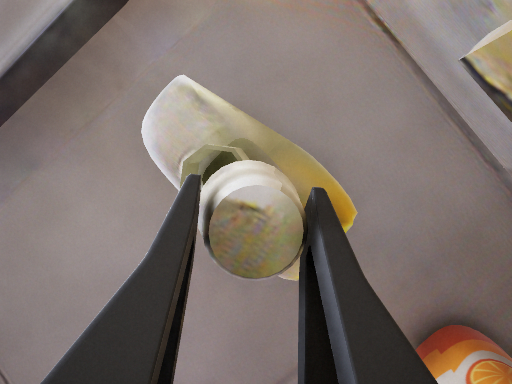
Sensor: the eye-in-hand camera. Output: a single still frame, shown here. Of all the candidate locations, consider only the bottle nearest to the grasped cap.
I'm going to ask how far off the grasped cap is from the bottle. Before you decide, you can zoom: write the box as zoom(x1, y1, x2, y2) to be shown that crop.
zoom(110, 80, 340, 310)
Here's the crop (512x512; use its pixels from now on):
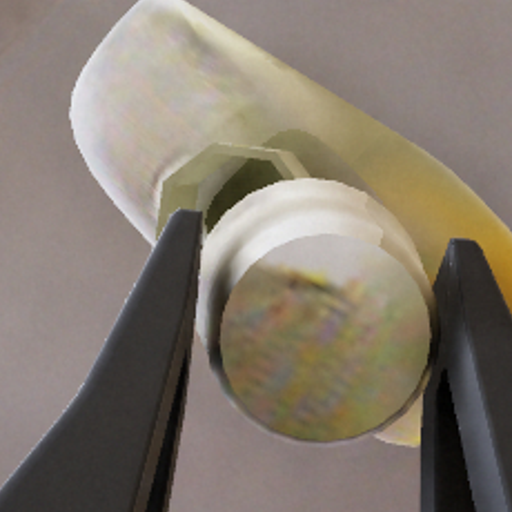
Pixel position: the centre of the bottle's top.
(234, 223)
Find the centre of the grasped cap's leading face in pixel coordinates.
(308, 292)
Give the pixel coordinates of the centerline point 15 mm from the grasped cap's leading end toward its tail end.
(317, 316)
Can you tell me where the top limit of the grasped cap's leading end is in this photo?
(308, 178)
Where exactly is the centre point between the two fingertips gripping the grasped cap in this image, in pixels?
(322, 251)
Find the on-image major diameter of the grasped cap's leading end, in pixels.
229
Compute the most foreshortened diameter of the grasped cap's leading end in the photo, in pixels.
223
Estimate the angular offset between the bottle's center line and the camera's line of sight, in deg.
10
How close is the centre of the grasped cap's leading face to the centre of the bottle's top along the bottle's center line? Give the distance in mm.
Can't tell exactly when looking along the axis: probably 12 to 30 mm. A side view would settle it.
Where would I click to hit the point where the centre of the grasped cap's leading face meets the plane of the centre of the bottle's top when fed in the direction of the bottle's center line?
(320, 276)
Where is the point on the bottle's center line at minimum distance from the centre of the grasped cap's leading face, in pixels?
(210, 232)
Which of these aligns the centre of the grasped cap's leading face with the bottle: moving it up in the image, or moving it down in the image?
up
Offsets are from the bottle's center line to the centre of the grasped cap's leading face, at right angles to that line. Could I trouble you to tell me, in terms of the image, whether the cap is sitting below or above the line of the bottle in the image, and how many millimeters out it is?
Below, 7.7 mm
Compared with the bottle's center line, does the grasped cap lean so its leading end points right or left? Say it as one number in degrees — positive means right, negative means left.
-10
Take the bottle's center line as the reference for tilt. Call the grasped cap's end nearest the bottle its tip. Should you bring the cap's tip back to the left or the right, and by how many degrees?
The right, 10°
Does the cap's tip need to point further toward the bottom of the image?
Yes
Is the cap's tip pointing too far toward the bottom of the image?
No
